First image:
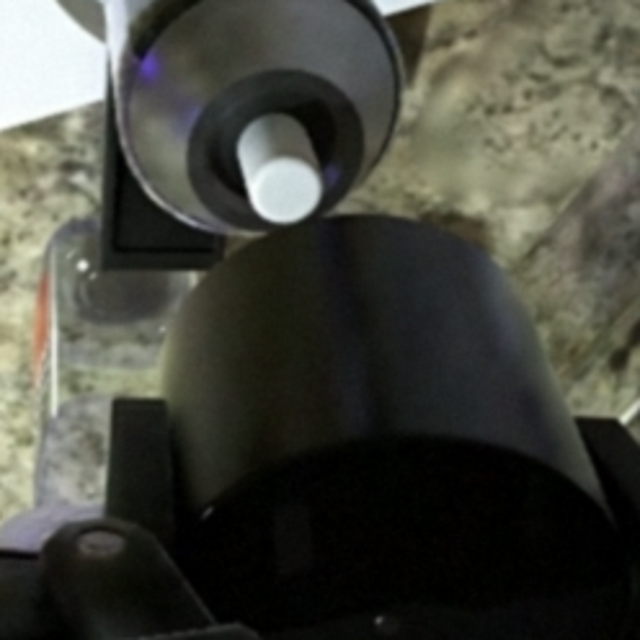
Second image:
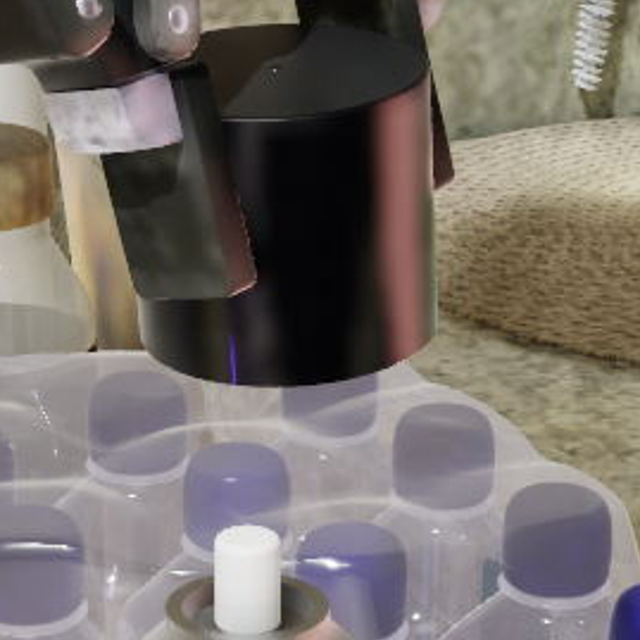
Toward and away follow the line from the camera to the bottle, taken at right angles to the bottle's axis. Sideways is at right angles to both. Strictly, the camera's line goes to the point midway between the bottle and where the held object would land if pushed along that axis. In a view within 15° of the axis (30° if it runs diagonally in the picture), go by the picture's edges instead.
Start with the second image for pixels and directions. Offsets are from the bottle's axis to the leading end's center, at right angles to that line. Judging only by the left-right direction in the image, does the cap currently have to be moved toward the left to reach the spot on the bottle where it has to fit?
Yes
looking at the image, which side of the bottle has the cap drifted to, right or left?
right
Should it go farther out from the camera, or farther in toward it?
Farther out from the camera, 2 mm.
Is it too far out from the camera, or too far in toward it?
Too far in toward the camera, 2 mm.
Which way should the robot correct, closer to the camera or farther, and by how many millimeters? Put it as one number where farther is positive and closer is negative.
+2 mm
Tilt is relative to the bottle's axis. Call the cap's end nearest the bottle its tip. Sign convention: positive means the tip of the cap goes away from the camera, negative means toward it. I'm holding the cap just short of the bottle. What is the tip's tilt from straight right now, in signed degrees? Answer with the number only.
3.5
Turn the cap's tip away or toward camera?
toward
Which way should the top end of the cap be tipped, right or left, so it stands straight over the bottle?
It should be tipped right.
